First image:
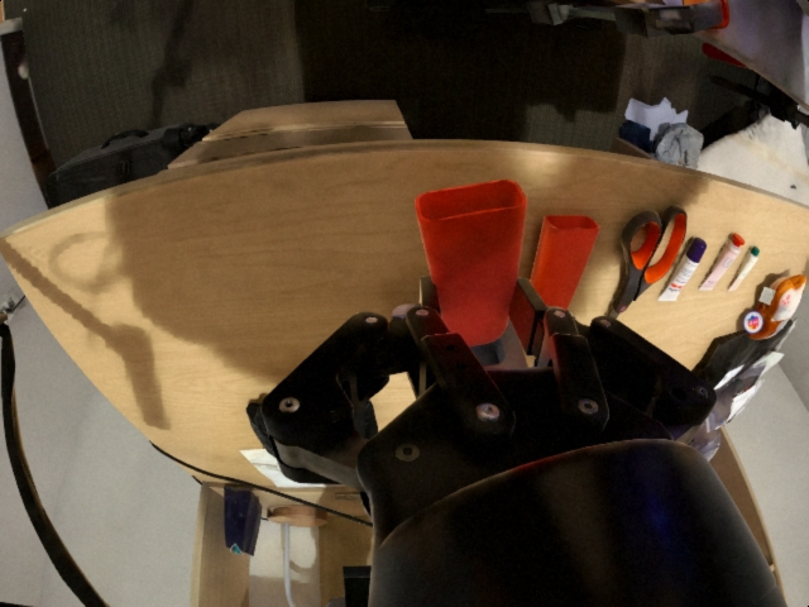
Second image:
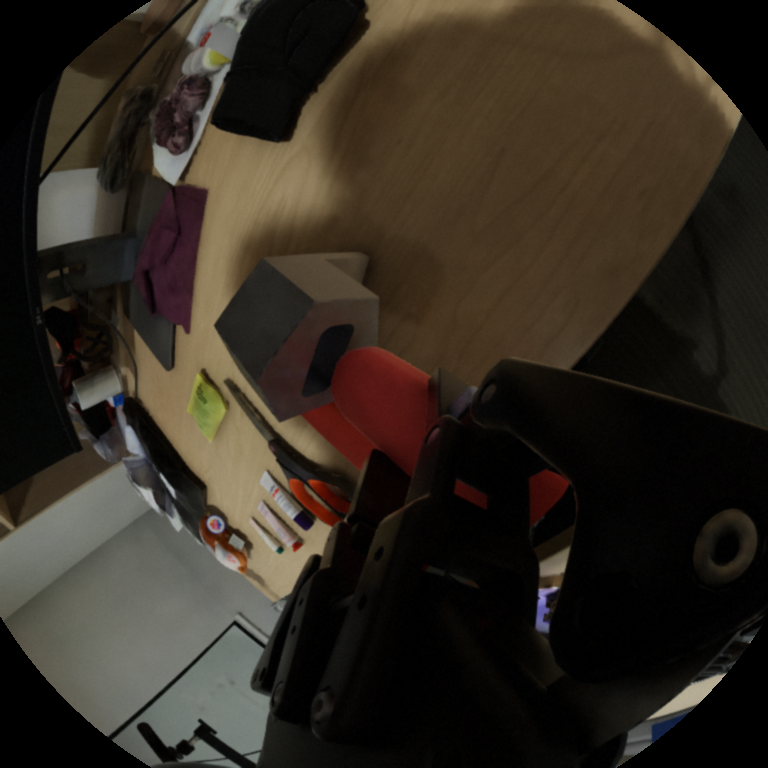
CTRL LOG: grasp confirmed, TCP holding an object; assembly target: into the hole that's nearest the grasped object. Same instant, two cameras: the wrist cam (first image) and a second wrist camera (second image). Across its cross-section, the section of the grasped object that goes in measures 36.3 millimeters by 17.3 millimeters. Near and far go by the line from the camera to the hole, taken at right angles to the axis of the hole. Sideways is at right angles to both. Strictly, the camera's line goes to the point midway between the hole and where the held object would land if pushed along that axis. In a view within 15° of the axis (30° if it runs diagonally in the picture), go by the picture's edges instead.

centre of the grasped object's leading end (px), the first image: (475, 336)
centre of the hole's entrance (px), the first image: (472, 353)
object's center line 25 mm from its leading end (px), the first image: (475, 314)
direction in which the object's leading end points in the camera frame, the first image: [0.18, 0.57, 0.80]
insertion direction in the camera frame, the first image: [0.08, 0.57, 0.82]
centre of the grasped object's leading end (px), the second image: (343, 368)
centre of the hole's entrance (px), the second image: (327, 362)
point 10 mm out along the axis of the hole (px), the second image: (341, 376)
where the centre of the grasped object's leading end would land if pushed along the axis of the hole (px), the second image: (339, 364)
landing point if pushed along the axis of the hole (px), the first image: (475, 338)
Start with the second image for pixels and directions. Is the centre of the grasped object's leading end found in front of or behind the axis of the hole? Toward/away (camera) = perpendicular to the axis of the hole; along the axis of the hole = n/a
behind
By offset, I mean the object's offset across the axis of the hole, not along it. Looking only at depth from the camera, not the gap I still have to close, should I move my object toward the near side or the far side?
Toward the near side.
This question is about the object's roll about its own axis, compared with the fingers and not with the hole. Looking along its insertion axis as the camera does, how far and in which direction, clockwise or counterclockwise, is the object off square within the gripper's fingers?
It's 7° counterclockwise off square in the fingers.
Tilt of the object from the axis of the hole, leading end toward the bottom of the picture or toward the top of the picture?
down
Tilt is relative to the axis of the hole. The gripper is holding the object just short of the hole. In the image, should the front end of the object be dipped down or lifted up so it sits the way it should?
up
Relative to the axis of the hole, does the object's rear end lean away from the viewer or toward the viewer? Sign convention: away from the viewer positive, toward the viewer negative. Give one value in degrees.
-3
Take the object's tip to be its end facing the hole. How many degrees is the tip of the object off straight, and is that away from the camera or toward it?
3°, away from the camera
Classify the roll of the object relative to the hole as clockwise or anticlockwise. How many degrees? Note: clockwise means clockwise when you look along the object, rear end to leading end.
clockwise, 1 degree
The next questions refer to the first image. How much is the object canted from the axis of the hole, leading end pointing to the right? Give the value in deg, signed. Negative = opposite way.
+6
